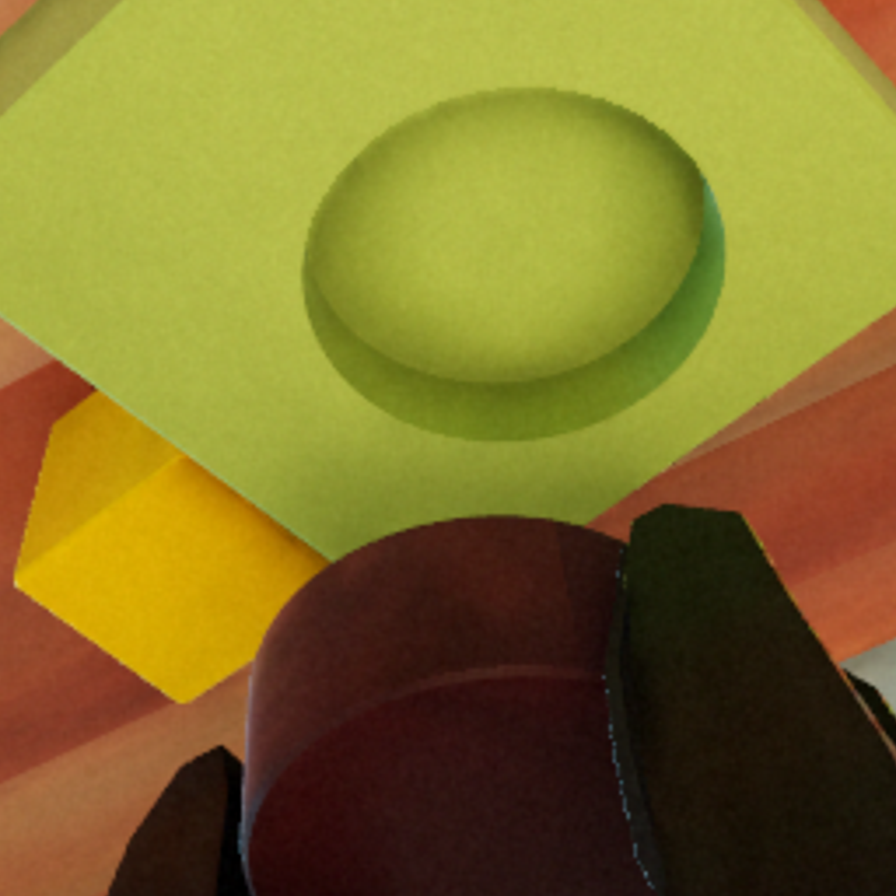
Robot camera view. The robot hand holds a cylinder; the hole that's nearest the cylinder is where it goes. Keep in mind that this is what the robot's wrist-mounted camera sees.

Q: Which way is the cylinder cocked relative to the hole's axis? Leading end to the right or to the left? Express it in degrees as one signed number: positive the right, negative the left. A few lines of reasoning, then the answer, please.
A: Leading end at [482, 683]
10 mm back along its center line: [493, 782]
If it were straight, that would be at [493, 781]
The difference has a component of 0.7 px to the right
At about 12.21 px/mm, that's 0.7 / 12.21 = 0.1 mm
Its tail end leans asin(0.1 / 10) = 1° that way, so its leading end points to the left
Answer: -1
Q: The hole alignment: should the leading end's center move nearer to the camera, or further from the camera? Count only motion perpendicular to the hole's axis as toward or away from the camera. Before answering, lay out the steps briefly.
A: Leading end at [482, 683], hole at [514, 276]
Gap along the axis ≈ 30.2 mm
Pushed straight in, it lands at [457, 452]
Its miss has a component of 166.5 px further from the camera
Scale that way ≈ 7.82 px/mm
Offset = 166.5 / 7.82 = 21.3 mm
Answer: nearer
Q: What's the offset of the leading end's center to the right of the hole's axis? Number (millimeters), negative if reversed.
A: -8.3
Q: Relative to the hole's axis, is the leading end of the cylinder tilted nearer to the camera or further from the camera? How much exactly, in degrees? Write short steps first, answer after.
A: Leading end at [482, 683]
10 mm back along its center line: [493, 782]
If it were straight, that would be at [493, 781]
The difference has a component of 0.7 px further from the camera
At about 8.18 px/mm, that's 0.7 / 8.18 = 0.1 mm
Its tail end leans asin(0.1 / 10) = 1° that way, so its leading end points nearer to the camera
Answer: 1 deg nearer
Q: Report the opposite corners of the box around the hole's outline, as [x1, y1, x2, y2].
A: [302, 87, 725, 442]
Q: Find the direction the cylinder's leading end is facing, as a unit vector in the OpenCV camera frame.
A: [-0.05, -0.47, 0.88]
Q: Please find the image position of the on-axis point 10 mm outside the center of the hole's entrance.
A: [526, 337]
